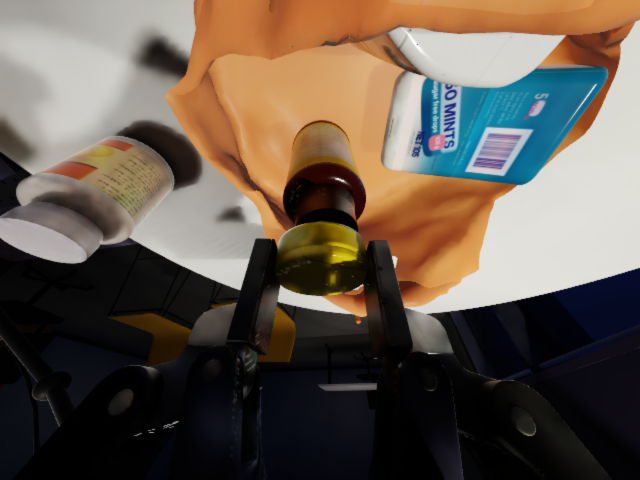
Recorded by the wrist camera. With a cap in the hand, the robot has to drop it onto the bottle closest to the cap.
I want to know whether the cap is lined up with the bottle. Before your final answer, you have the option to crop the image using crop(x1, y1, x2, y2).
crop(250, 200, 370, 320)
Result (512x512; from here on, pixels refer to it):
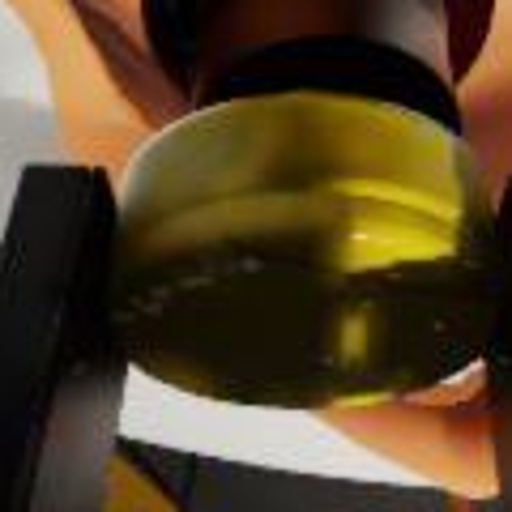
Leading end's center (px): [303, 214]
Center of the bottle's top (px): [325, 143]
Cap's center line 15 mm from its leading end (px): [305, 340]
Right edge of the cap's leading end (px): [486, 208]
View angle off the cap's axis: 56.3 degrees
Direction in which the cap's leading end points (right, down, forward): [-0.01, -0.80, 0.60]
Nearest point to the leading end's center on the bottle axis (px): [329, 221]
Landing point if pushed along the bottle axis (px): [300, 136]
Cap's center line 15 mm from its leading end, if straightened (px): [306, 331]
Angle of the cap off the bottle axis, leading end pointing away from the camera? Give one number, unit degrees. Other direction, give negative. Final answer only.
-6.7
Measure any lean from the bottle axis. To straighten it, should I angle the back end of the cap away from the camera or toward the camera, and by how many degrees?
Toward the camera, 6.7 degrees
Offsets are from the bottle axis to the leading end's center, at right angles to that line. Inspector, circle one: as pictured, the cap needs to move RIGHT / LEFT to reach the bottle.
Right
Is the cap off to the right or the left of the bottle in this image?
The left
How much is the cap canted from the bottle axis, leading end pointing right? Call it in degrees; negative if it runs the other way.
0.7
